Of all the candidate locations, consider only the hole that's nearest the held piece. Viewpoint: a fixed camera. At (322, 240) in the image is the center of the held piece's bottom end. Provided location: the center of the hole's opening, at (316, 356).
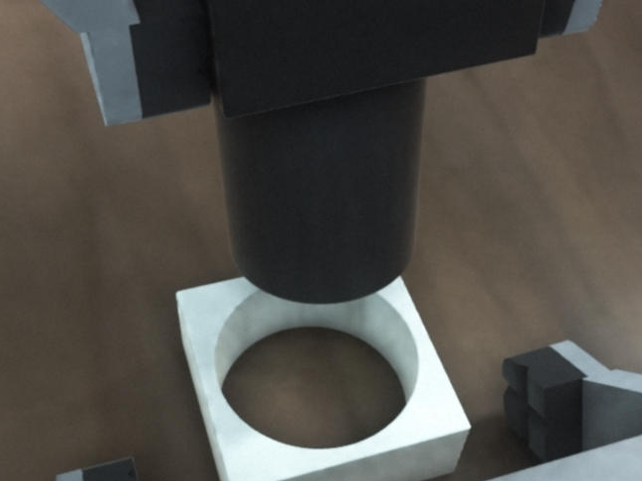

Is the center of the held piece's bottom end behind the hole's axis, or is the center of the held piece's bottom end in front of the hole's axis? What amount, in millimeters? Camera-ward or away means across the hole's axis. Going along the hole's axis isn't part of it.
Behind, 14.4 mm
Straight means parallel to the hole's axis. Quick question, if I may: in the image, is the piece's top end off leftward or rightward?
It is off 4.1° leftward.
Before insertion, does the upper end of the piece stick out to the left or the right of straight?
left
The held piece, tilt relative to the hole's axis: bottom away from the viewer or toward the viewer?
Toward
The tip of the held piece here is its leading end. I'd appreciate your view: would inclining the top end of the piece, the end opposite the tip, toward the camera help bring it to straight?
Yes
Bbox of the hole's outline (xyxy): [214, 275, 417, 449]
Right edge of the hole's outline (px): (418, 364)
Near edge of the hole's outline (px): (309, 448)
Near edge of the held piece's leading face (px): (315, 306)
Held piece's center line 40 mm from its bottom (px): (318, 55)
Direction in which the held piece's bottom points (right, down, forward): [0.03, 0.72, 0.70]
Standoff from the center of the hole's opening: 19.2 mm
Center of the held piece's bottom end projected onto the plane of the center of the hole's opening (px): (317, 298)
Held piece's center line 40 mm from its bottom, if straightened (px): (333, 78)
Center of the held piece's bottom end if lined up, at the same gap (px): (321, 300)
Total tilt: 9.6°
